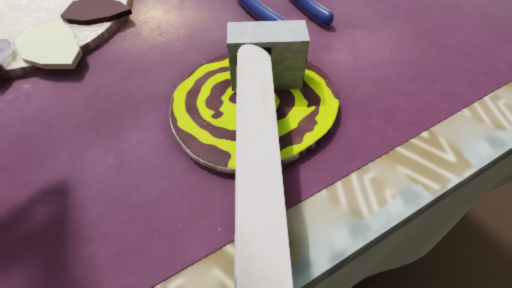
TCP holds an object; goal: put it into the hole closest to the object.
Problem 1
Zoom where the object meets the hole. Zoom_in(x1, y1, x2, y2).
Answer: zoom_in(180, 20, 310, 150)
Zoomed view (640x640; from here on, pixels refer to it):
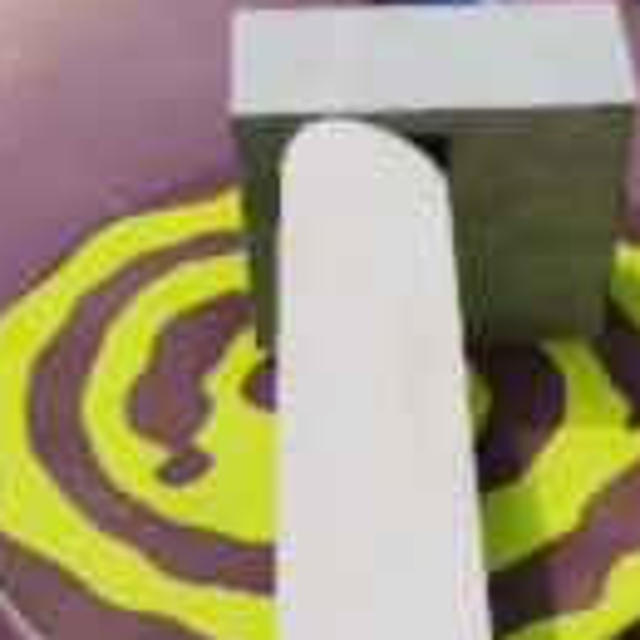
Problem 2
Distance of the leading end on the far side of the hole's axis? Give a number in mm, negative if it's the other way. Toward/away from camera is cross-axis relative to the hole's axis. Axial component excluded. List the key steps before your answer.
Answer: Leading end at (363, 137), hole at (366, 154)
Gap along the axis ≈ 1.0 mm
Pushed straight in, it lands at (362, 131)
Its miss has a component of 22.9 px closer to the camera
Scale that way ≈ 6.95 px/mm
Offset = 22.9 / 6.95 = 3.3 mm
Answer: -3.3
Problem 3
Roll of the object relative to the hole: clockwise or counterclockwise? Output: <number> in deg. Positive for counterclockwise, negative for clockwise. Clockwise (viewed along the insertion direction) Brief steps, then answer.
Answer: Across its leading end, its midline runs from (320, 125) to (404, 148)
Matched to the hole, that would run from (318, 138) to (407, 135)
So it's rolled about 20° clockwise
Answer: -20
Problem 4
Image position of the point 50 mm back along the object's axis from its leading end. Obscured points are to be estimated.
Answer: (375, 436)
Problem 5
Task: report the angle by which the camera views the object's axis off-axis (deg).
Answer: 35°
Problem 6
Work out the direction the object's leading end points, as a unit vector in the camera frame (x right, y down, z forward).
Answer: [-0.03, -0.79, 0.61]
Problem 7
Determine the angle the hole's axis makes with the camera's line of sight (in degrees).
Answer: 36°
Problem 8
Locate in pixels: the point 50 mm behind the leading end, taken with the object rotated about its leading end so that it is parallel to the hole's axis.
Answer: (378, 440)
